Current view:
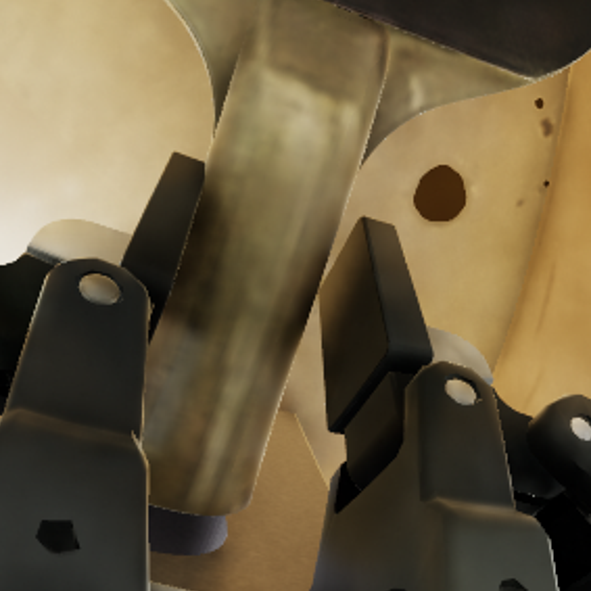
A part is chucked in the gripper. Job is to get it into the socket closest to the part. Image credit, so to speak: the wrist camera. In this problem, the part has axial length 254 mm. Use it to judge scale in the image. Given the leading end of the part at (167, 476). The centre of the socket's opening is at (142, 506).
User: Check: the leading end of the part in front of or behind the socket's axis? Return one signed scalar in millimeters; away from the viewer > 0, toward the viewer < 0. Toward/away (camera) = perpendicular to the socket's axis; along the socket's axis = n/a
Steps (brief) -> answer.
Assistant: Leading end at (167, 476), socket at (142, 506)
Gap along the axis ≈ 8.2 mm
Pushed straight in, it lands at (157, 504)
Its miss has a component of 5.8 px away from the viewer
Scale that way ≈ 2.62 px/mm
Offset = 5.8 / 2.62 = 2.2 mm
So: 2.2
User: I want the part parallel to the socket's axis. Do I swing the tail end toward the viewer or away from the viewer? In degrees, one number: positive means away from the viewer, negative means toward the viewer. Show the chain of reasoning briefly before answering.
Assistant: If it were straight, the part would be seen about 56° from end-on
It's seen about 56° from end-on
Its tail end leans 56 - 56 = 0°
So: 0
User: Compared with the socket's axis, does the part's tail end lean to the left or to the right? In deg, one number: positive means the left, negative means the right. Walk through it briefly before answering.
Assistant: Leading end at (167, 476)
50 mm back along its center line: (245, 261)
If it were straight, that would be at (236, 258)
The difference has a component of 9.5 px to the right
At about 5.48 px/mm, that's 9.5 / 5.48 = 1.7 mm
Its tail end leans asin(1.7 / 50) = 2° that way, so its leading end points to the left
So: -2
